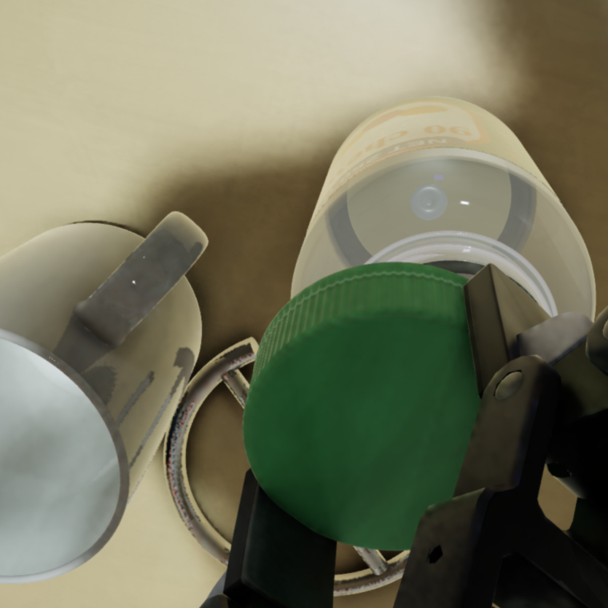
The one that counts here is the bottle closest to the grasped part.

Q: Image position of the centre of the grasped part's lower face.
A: (393, 387)
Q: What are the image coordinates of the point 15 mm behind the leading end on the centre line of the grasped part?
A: (393, 431)
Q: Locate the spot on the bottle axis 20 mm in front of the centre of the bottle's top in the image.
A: (451, 401)
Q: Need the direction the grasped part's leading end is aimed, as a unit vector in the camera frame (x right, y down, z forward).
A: [0.05, -0.54, 0.84]
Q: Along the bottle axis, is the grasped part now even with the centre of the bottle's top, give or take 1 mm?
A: No
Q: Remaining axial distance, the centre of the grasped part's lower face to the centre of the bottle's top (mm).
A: 17.2 mm
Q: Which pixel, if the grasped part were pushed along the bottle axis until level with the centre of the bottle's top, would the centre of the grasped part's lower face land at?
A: (394, 353)
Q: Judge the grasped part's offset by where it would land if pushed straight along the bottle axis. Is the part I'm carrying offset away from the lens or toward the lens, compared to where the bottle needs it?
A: It's offset toward the lens.
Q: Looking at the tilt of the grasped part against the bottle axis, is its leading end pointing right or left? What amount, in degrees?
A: 0 degrees
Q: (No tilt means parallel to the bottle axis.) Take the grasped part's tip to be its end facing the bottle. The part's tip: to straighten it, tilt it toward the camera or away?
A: Away, by 9°.
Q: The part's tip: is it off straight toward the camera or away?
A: Toward, by 9°.
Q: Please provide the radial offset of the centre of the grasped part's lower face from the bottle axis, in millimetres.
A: 12.1 mm
